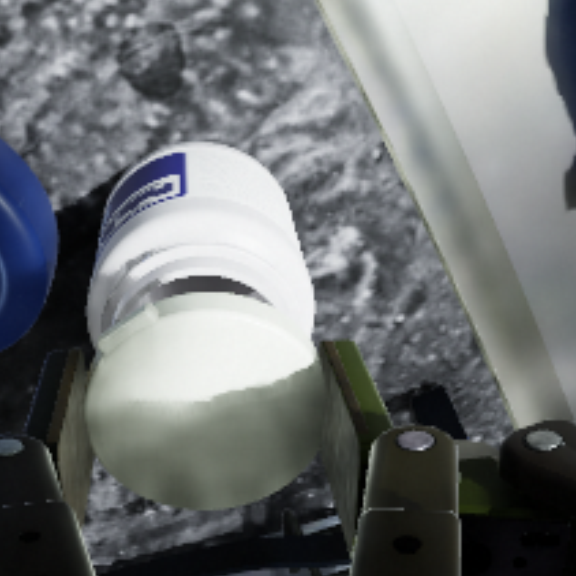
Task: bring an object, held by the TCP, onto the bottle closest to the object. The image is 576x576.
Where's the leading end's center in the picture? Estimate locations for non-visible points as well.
(206, 395)

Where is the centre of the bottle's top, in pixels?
(202, 352)

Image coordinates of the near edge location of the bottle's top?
(197, 267)

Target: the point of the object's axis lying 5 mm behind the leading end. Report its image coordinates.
(206, 411)

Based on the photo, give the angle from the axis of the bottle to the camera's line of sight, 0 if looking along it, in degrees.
30

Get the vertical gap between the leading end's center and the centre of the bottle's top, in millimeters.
19.0

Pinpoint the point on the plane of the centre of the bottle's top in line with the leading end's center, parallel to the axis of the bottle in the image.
(203, 344)

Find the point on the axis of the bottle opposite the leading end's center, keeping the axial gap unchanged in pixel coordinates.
(205, 402)

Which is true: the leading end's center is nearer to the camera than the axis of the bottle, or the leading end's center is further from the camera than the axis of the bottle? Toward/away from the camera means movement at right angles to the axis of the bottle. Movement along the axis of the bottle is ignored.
Nearer

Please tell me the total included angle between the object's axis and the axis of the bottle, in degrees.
2
